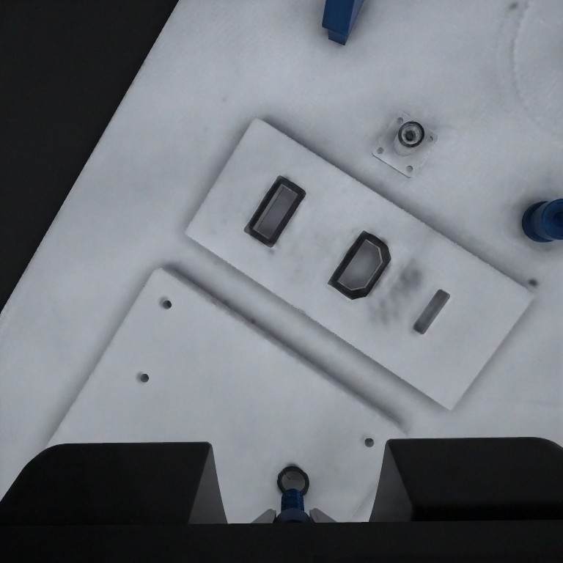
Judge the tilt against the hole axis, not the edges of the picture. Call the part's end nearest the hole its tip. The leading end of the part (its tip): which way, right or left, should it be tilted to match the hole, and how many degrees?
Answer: Right, 5°
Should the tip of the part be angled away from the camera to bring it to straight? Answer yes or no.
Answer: no
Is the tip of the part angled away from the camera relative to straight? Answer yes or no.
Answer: yes
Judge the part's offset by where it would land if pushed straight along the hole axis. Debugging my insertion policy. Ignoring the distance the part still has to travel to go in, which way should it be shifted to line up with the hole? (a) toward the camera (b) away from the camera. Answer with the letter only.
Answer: a
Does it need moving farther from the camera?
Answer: No.
